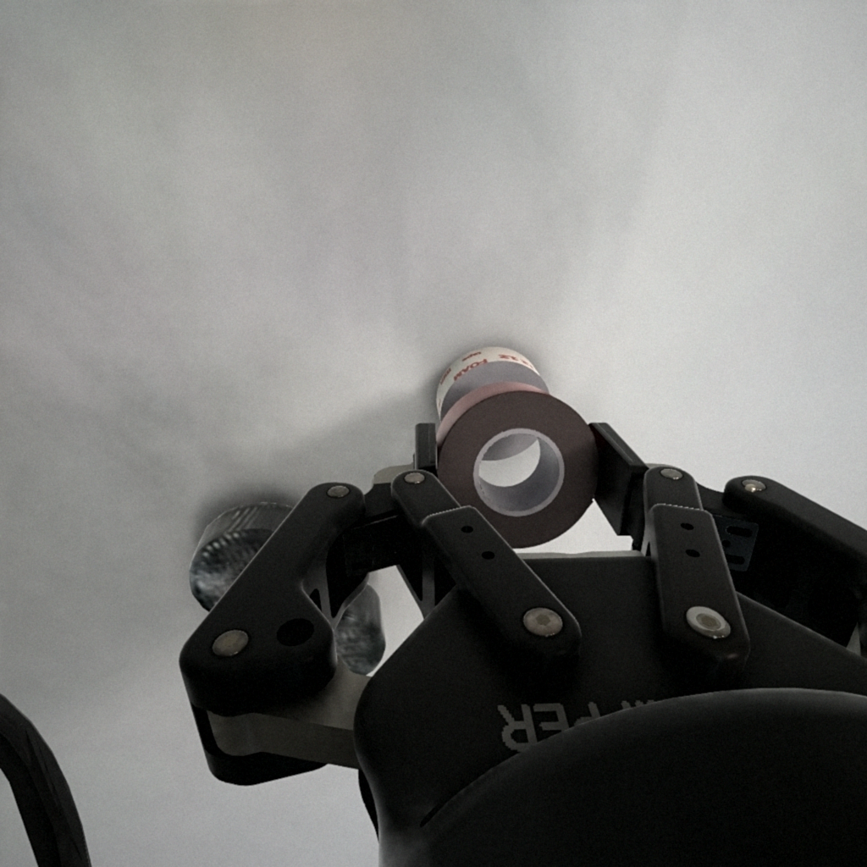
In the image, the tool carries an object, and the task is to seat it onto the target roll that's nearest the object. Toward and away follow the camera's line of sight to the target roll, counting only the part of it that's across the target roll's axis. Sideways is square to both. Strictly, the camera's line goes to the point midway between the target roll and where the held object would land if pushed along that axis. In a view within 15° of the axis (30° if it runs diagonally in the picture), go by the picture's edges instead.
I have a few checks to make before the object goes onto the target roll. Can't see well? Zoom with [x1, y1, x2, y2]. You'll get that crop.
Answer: [350, 280, 630, 560]
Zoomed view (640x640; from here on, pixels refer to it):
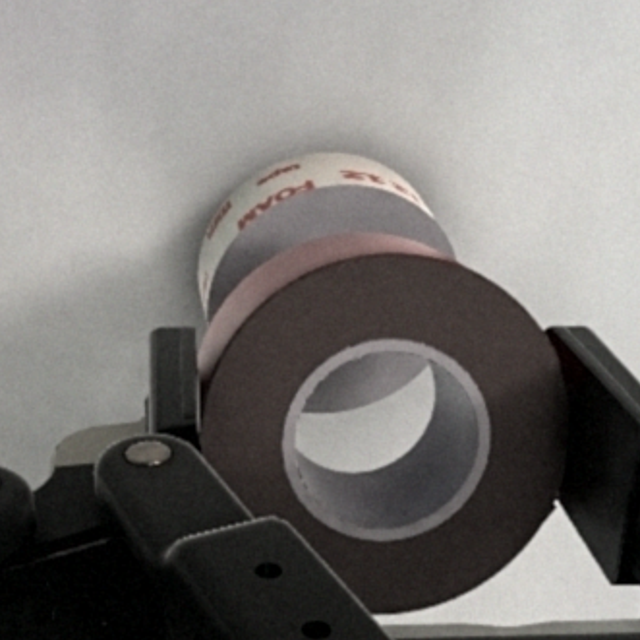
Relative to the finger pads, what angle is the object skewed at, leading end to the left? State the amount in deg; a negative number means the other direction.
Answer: 1
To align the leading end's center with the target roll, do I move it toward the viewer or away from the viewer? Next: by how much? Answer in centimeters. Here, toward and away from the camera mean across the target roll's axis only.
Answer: toward, 0.26 cm
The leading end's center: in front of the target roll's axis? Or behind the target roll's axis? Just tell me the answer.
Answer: behind
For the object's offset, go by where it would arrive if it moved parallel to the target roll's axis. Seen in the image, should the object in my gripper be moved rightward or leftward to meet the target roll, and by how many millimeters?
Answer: Rightward, 2.5 mm
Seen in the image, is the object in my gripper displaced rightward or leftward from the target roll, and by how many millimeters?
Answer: Leftward, 2.5 mm
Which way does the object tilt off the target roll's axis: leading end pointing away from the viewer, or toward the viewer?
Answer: away
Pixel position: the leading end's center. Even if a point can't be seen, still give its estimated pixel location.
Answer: (357, 396)
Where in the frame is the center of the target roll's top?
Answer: (334, 305)
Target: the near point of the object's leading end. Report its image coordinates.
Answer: (289, 247)
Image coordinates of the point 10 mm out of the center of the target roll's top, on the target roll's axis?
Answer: (346, 332)
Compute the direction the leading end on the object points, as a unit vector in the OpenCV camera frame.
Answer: [-0.03, -0.21, 0.98]
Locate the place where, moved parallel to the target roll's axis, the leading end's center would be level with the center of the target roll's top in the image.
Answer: (326, 322)
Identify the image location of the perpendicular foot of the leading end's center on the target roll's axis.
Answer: (366, 378)
